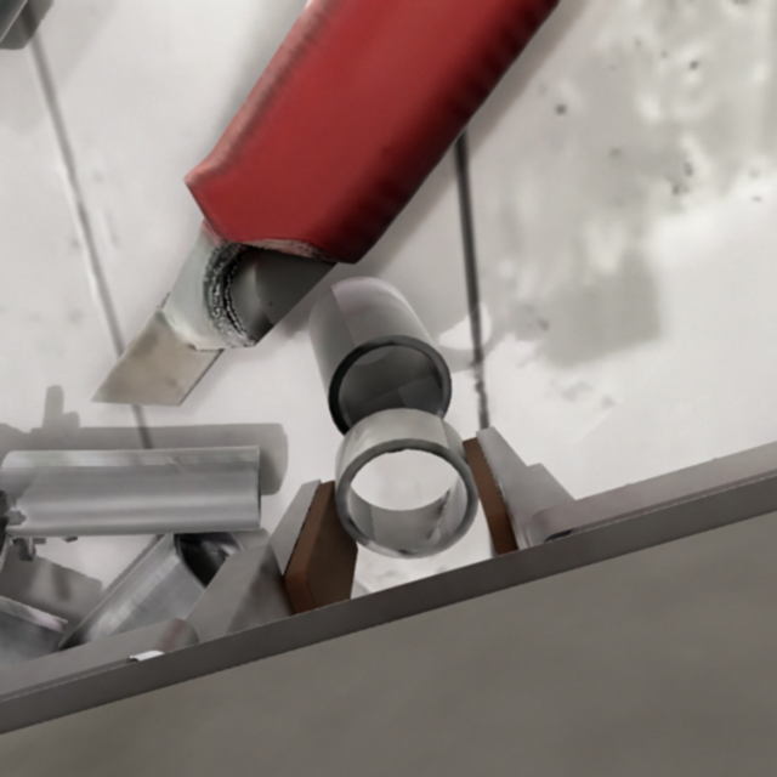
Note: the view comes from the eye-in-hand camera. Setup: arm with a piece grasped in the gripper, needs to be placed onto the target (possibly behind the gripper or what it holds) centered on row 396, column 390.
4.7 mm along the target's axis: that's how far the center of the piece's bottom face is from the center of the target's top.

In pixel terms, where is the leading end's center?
(402, 464)
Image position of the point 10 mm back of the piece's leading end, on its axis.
(405, 487)
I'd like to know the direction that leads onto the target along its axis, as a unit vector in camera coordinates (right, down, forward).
[-0.12, -0.39, 0.91]
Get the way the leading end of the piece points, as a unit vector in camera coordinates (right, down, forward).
[-0.05, -0.35, 0.94]
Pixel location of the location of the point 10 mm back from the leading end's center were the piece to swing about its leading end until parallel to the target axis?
(409, 489)
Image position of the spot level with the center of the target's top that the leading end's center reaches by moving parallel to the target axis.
(398, 453)
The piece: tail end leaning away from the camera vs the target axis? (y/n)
no
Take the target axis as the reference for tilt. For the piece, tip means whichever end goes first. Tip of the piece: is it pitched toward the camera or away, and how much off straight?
Away, 3.9°
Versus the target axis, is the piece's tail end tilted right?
no
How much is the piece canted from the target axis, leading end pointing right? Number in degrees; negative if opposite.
3.4
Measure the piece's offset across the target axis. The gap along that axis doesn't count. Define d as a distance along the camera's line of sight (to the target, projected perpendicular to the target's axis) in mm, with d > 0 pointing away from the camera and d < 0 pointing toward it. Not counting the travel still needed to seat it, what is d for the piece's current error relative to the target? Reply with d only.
13
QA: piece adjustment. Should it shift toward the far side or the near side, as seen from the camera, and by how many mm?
Near side, 13 mm
